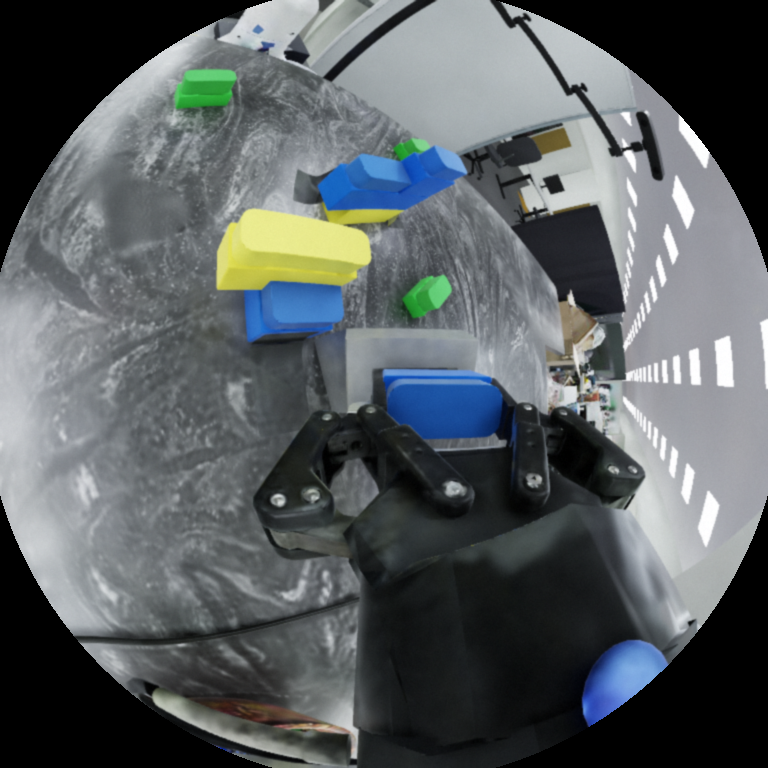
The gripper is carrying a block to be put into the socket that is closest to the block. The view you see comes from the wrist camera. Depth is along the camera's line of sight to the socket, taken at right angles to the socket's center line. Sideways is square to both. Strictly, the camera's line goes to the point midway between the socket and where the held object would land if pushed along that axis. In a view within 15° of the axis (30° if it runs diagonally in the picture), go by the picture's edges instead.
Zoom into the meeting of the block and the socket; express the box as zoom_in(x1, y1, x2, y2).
zoom_in(330, 350, 520, 540)
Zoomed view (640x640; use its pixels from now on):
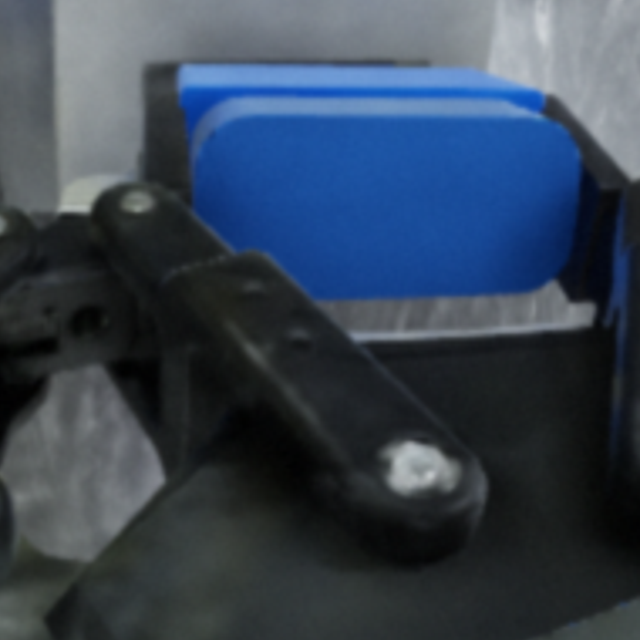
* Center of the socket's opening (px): [286, 130]
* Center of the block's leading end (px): [329, 141]
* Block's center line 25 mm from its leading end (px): [352, 165]
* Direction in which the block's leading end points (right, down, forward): [-0.02, -0.15, 0.99]
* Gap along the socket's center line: 13.0 mm
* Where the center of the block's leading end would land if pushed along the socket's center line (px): [314, 116]
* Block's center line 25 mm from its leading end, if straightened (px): [362, 196]

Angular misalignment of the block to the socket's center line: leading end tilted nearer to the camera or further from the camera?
Further

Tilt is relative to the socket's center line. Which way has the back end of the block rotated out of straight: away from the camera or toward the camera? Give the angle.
Toward the camera, 15°

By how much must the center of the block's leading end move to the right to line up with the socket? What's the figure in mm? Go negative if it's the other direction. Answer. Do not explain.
-6.7

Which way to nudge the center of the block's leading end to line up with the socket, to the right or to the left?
Left
